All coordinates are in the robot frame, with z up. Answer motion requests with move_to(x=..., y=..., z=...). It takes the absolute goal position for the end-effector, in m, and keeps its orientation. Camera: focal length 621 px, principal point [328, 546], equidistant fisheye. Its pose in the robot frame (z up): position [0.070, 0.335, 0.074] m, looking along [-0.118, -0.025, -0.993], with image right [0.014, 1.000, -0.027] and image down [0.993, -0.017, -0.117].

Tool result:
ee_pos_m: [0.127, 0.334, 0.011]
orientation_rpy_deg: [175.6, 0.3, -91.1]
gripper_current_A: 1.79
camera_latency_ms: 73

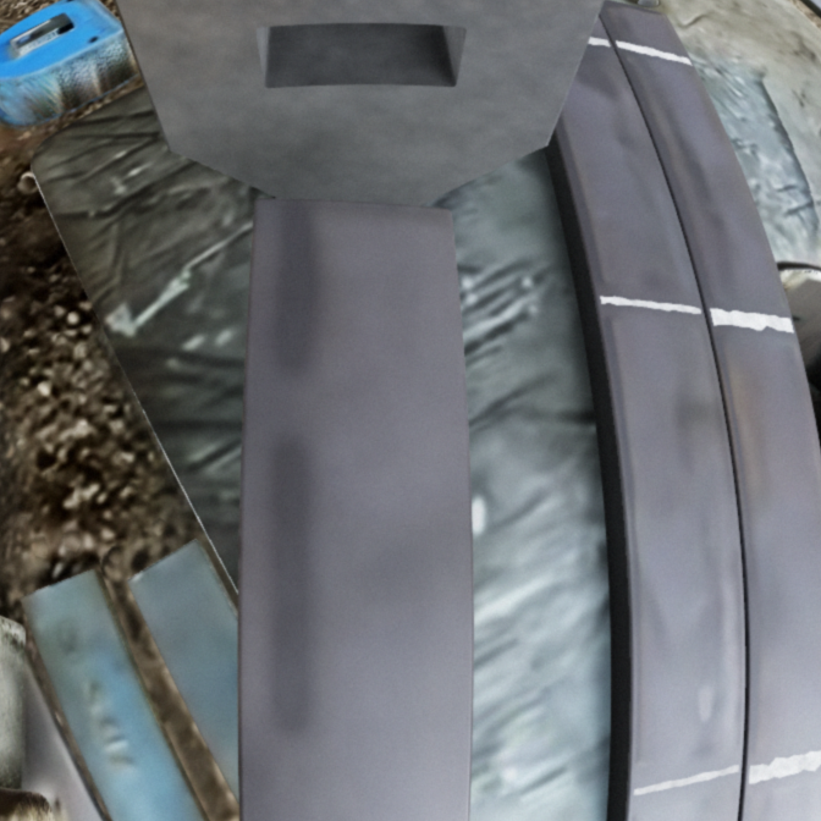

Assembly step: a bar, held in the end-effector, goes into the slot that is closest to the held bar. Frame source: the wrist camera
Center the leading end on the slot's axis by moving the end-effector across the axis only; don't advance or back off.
move_to(x=0.127, y=0.336, z=0.021)
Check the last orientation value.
[175.6, 0.3, -91.1]
